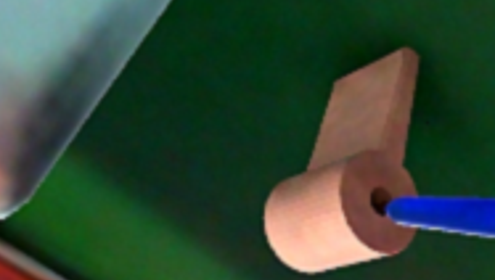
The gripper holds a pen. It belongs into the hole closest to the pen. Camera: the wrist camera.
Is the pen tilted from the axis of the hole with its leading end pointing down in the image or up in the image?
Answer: Up

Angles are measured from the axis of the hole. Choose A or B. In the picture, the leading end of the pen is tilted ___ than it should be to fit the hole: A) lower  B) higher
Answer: B

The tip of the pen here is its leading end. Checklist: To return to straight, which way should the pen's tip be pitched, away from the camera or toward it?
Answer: The tip should be pitched 15° toward the camera.

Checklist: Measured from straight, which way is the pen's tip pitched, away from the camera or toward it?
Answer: The tip is pitched 15° away from the camera.

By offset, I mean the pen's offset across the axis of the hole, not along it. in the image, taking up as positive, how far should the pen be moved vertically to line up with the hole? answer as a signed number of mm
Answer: +2.6 mm

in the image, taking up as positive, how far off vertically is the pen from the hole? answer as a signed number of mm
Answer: -2.6 mm

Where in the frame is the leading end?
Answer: (391, 209)

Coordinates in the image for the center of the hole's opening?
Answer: (381, 201)

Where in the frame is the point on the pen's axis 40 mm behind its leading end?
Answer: (491, 217)

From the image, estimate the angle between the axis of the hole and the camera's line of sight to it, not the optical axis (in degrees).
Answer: 44 degrees

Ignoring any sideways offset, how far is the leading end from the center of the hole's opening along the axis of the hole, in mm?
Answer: 3.1 mm

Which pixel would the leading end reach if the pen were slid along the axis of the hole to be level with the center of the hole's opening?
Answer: (382, 212)
